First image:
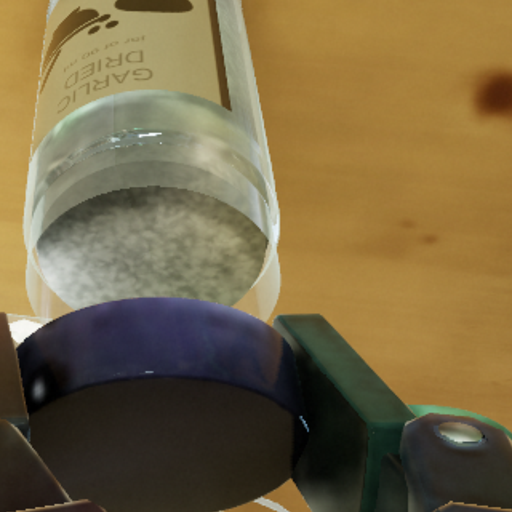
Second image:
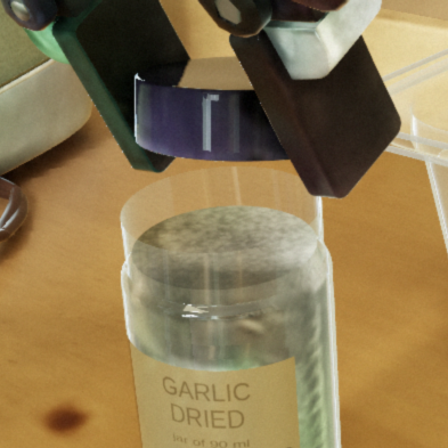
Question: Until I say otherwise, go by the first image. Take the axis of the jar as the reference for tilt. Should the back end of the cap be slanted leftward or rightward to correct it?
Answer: It should be slanted leftward.

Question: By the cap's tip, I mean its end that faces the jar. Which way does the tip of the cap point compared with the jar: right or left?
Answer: Left

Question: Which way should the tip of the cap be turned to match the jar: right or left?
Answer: Right

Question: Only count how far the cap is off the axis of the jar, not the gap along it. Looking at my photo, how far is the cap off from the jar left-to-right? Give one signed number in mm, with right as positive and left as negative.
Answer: -1 mm

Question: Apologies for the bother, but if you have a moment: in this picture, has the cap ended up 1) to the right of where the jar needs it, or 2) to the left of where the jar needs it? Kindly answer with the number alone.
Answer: 2

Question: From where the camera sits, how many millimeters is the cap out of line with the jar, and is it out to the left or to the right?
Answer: 1 mm, to the left

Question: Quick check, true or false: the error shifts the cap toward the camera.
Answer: False

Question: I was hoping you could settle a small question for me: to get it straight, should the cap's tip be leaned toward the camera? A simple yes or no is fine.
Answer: No
